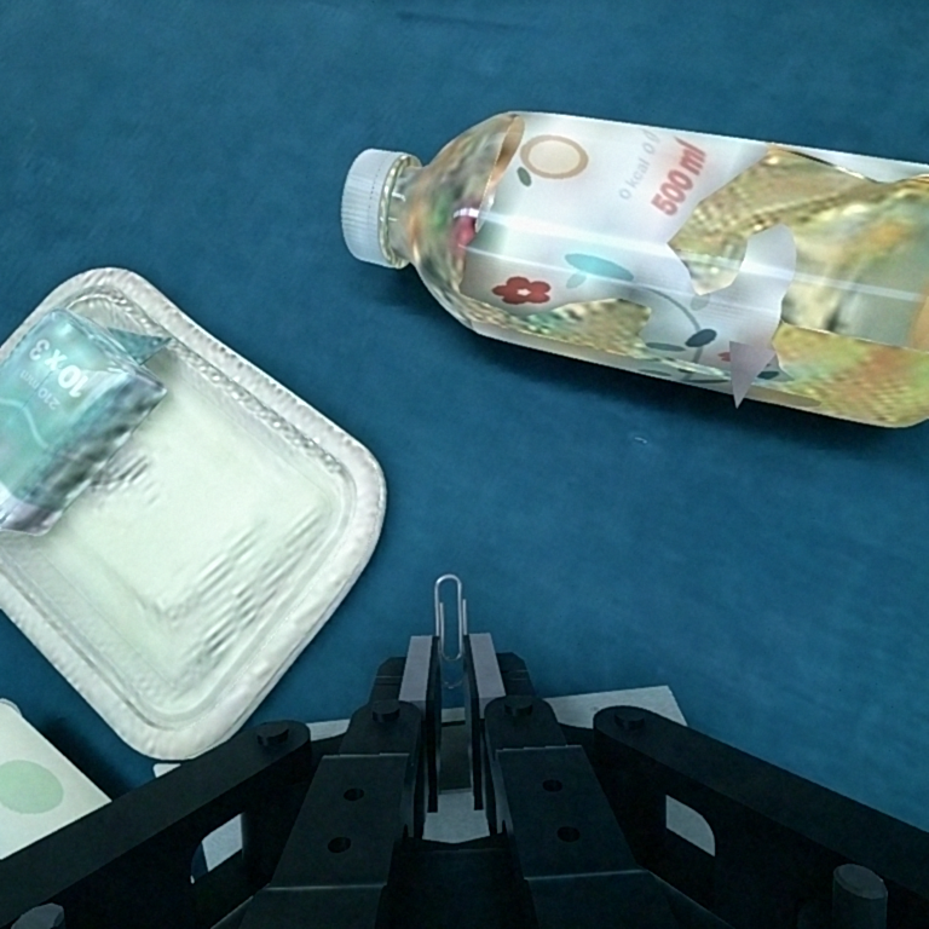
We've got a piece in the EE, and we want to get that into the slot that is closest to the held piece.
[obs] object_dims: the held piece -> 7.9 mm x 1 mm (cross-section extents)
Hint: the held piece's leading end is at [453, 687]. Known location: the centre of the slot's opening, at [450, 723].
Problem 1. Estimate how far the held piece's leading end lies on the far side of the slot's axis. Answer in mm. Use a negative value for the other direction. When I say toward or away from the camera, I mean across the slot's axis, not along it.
-4.8

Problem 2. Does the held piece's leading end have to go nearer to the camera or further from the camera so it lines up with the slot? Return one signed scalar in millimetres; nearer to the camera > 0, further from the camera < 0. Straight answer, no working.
-4.8

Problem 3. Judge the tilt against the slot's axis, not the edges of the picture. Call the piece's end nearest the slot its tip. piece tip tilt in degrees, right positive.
-7.5

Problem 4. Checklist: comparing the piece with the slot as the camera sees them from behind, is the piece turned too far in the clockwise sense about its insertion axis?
No

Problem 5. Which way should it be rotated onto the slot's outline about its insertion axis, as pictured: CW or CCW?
CW

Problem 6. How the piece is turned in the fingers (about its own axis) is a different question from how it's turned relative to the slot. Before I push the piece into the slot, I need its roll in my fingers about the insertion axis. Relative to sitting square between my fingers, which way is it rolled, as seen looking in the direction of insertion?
Counterclockwise

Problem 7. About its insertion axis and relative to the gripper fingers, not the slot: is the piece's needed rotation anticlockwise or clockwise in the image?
clockwise

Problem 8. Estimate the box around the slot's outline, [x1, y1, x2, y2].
[432, 719, 468, 728]

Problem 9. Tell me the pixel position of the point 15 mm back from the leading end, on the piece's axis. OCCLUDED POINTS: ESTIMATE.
[451, 628]

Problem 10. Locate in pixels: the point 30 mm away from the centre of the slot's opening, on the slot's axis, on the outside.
[430, 611]

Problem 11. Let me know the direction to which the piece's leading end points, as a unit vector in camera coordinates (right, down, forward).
[0.03, 1.00, 0.09]

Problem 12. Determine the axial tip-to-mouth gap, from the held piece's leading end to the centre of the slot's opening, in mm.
11.6

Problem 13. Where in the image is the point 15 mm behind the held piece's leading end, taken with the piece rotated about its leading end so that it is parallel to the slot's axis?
[443, 629]

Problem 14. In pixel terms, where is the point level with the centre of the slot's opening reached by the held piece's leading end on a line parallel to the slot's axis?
[461, 731]

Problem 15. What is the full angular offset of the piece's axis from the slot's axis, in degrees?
7.6
